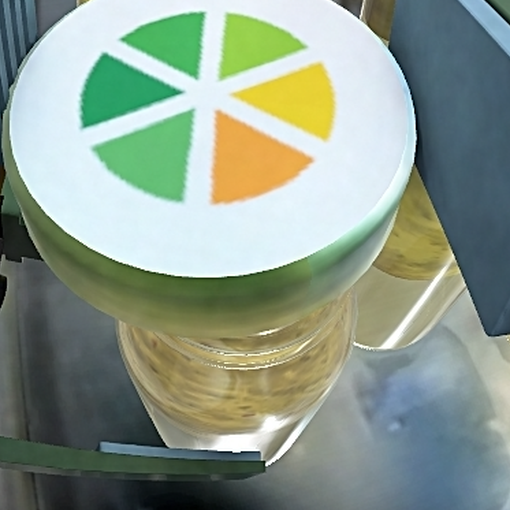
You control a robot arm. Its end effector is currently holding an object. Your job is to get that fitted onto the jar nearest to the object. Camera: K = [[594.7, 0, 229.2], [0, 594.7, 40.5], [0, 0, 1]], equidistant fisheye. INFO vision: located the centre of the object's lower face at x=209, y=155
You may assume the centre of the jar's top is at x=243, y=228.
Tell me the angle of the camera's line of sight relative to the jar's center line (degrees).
29 deg

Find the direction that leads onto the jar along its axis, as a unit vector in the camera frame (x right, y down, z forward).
[-0.02, 0.74, 0.68]

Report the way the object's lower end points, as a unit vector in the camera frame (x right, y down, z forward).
[-0.01, 0.73, 0.68]

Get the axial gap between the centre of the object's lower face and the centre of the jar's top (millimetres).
34.1 mm

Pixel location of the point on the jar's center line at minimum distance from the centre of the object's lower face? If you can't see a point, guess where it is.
x=253, y=111

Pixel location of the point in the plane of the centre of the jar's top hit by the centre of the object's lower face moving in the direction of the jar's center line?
x=210, y=264

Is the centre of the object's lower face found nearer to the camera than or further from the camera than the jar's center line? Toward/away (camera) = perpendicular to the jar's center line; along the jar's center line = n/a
Nearer

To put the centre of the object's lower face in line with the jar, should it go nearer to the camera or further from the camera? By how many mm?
Further, 8.1 mm

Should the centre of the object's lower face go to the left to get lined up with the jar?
No

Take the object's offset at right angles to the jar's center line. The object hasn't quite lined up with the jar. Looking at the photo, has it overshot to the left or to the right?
It has overshot to the left.
